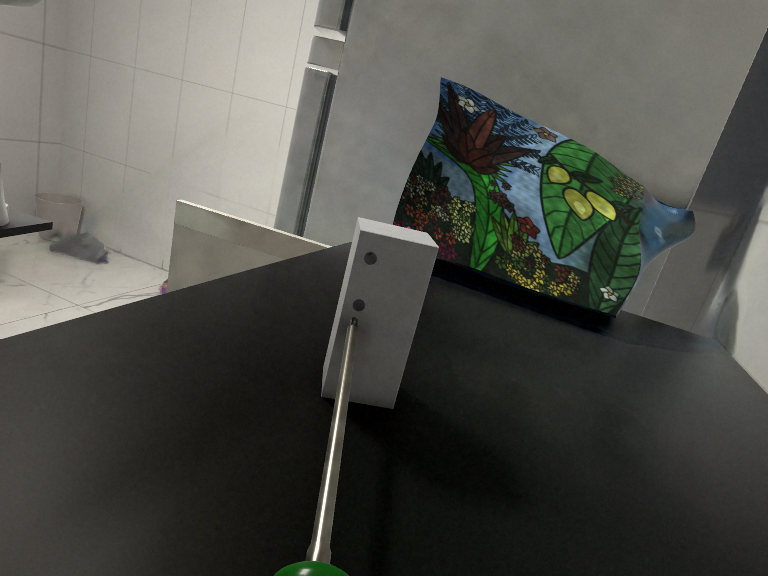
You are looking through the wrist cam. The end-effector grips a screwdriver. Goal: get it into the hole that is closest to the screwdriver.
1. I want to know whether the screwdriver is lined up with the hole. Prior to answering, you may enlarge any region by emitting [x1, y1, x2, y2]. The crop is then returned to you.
[320, 260, 420, 360]
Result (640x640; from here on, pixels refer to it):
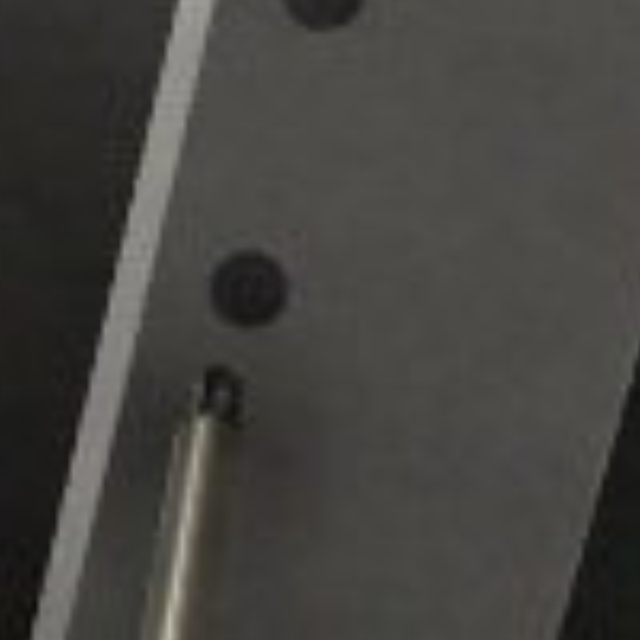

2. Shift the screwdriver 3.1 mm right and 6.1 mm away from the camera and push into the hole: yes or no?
No. That move goes the wrong way. Tilt the screwdriver's tail end 6° right and 6° towards the camera, pivoting on its leading end. Shift the screwdriver 3.1 mm right and 6.1 mm towards the camera. Then push it straight in.

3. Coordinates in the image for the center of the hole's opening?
(249, 289)

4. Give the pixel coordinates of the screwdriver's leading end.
(219, 369)

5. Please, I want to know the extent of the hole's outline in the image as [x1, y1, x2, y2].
[208, 251, 290, 328]

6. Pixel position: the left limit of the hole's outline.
(208, 293)

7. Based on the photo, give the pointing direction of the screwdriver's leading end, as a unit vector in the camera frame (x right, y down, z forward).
[0.02, -0.41, 0.91]

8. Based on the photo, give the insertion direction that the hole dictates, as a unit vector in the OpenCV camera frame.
[-0.09, -0.31, 0.95]

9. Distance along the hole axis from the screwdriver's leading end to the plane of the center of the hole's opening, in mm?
2.2 mm

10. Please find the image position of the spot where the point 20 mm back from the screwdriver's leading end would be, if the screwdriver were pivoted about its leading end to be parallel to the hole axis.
(226, 464)

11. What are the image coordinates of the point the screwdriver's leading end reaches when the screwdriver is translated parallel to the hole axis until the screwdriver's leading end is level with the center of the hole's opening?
(218, 360)
